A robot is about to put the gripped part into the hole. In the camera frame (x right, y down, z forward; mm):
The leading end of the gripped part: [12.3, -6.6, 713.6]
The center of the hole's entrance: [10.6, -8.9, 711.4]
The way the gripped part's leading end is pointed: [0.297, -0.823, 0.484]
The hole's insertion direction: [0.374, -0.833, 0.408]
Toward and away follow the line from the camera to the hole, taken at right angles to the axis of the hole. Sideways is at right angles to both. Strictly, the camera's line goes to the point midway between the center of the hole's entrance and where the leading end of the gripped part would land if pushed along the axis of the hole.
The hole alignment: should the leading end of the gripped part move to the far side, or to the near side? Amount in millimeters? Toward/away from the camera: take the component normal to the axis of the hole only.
2.6 mm to the near side
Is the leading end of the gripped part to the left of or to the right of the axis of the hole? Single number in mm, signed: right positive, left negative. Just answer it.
2.5
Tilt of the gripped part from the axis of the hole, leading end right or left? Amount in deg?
3.8° left
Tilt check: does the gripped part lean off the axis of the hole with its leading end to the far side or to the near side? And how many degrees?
4.9° to the far side
